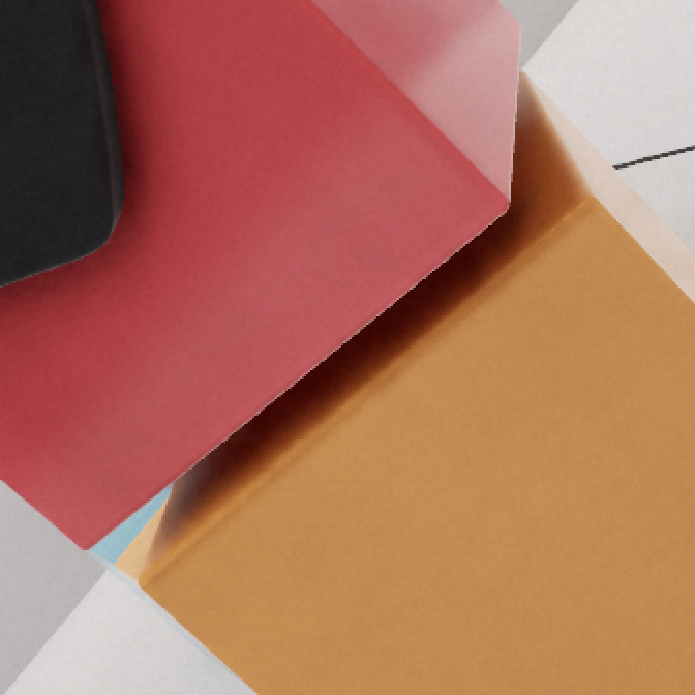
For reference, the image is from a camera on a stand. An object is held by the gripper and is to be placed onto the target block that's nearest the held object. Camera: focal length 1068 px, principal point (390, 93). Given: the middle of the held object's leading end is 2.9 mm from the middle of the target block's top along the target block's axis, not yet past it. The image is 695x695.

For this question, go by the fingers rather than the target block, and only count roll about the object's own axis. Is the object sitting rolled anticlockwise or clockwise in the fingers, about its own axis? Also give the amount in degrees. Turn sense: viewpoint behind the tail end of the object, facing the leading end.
clockwise, 9°
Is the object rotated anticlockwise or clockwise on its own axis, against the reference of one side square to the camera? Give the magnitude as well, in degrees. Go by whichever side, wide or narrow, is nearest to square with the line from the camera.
clockwise, 27°
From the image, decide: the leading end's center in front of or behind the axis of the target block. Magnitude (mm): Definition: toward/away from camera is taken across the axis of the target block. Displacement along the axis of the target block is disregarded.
in front, 0.2 mm
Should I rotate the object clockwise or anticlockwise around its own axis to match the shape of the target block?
anticlockwise
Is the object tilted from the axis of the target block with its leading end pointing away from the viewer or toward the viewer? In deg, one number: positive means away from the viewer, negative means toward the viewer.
-1
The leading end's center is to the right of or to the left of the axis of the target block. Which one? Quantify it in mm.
left, 0.1 mm
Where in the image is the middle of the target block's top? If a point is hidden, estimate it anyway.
(361, 278)
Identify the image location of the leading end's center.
(336, 255)
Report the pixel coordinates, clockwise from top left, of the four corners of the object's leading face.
(238, 279), (525, 27), (514, 209), (83, 558)
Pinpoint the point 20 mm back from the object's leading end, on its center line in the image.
(155, 79)
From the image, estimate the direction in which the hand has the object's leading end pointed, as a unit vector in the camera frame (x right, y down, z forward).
[0.70, 0.70, 0.14]
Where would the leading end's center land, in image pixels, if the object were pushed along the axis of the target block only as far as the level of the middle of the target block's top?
(361, 280)
